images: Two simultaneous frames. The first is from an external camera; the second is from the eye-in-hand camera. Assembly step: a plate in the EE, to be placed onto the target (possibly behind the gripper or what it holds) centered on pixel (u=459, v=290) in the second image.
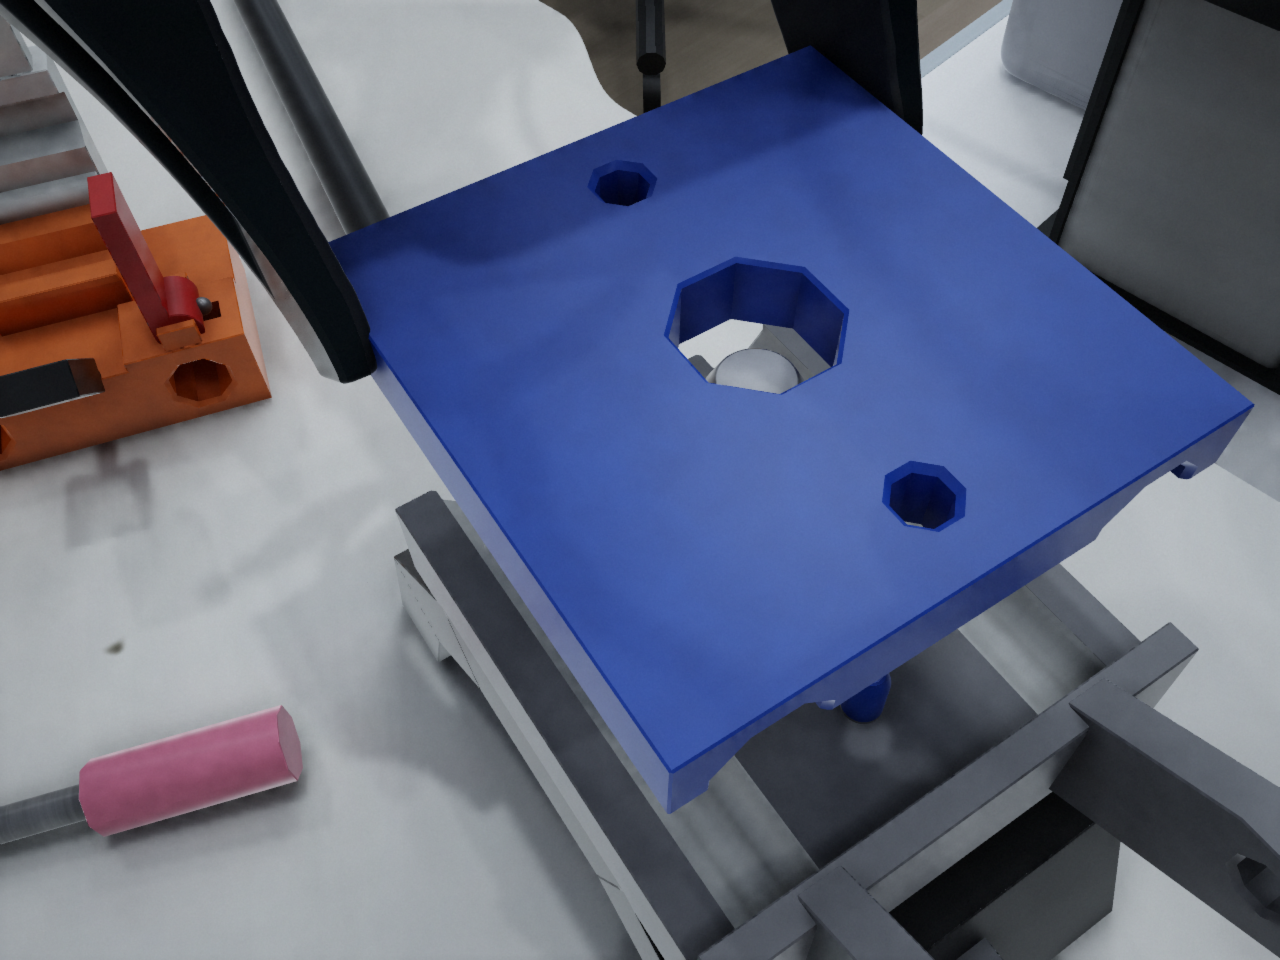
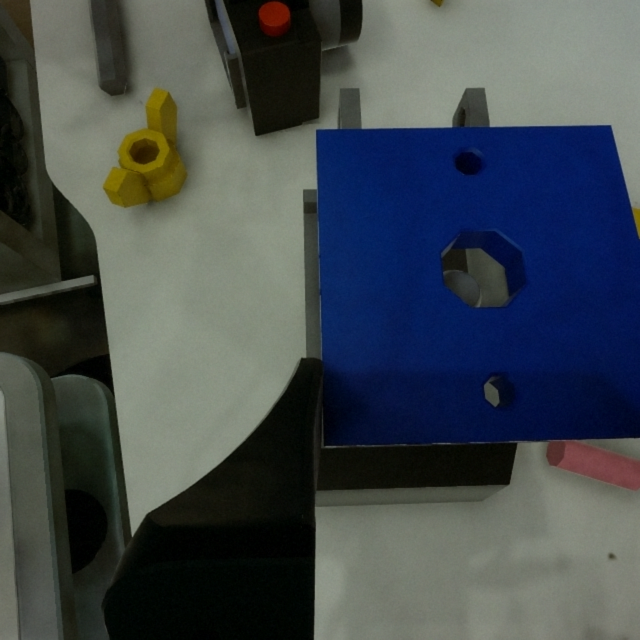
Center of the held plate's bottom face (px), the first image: [749, 383]
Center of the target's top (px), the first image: [757, 378]
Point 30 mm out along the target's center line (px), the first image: [771, 215]
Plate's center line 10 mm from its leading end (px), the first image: [755, 334]
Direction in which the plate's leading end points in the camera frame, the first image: [0.00, 0.58, 0.81]
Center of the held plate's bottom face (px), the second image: [469, 283]
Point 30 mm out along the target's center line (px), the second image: [501, 248]
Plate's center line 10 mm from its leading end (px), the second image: [481, 270]
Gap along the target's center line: 1.8 mm
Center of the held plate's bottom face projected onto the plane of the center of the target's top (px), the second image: [467, 285]
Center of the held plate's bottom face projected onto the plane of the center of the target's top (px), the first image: [749, 391]
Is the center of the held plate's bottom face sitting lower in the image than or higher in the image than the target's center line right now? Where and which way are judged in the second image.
Higher
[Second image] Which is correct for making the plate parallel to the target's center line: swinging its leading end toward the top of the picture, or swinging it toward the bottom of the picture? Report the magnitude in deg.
Up, 1°
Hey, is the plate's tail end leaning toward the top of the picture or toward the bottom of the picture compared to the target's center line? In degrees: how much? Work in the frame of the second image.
Up, 1°
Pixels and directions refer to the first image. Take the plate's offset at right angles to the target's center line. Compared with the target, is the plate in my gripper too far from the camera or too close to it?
It's too close to the camera.
